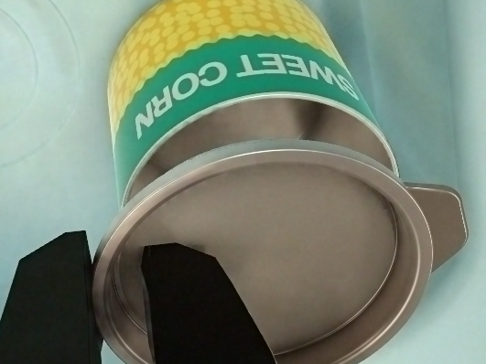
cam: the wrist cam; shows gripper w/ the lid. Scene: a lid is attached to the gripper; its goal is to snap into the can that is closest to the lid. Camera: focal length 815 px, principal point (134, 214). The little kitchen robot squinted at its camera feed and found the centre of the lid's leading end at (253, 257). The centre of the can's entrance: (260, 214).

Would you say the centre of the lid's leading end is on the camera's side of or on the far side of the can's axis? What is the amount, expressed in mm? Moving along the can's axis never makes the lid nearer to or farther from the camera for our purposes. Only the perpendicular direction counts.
Camera's side, 7.8 mm

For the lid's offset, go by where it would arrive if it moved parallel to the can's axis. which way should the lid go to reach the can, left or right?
right

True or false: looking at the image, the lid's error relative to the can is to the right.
False

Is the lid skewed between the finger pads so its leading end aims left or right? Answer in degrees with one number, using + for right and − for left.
0
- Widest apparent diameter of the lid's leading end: 292 px
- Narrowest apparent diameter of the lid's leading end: 209 px
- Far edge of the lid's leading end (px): (280, 347)
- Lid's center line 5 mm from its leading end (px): (258, 275)
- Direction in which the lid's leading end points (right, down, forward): [-0.07, -0.63, 0.78]

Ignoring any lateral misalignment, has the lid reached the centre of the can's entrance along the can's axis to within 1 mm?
No
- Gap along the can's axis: 20.2 mm
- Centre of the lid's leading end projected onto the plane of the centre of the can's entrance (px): (234, 192)
